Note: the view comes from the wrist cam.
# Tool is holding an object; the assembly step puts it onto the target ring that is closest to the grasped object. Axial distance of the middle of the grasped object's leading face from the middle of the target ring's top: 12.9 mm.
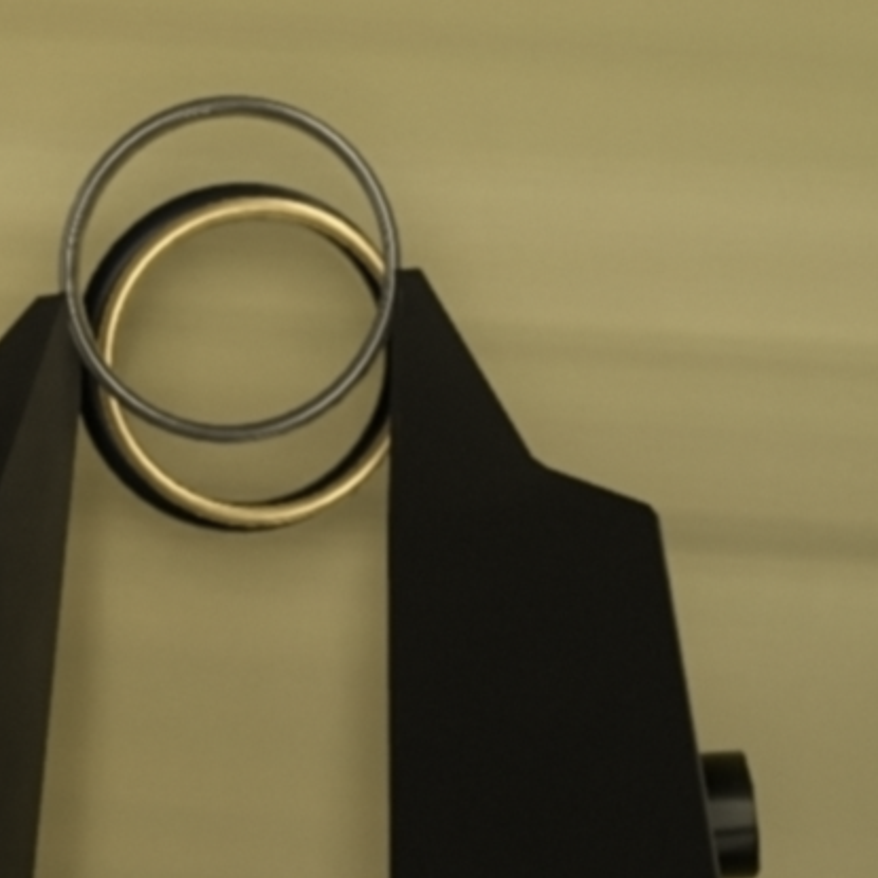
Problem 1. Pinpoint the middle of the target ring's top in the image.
(256, 357)
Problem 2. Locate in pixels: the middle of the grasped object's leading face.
(232, 269)
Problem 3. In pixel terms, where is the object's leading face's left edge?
(63, 270)
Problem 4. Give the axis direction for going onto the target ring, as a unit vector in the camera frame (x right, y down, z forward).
[0.06, 0.29, 0.96]
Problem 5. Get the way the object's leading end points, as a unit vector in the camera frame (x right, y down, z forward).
[0.07, 0.31, 0.95]
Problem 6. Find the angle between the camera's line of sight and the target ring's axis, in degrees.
6°
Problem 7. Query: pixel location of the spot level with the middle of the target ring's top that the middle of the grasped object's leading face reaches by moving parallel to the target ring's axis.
(250, 290)
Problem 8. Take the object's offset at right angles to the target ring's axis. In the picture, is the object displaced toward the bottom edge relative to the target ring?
No
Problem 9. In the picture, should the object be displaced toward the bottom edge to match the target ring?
Yes
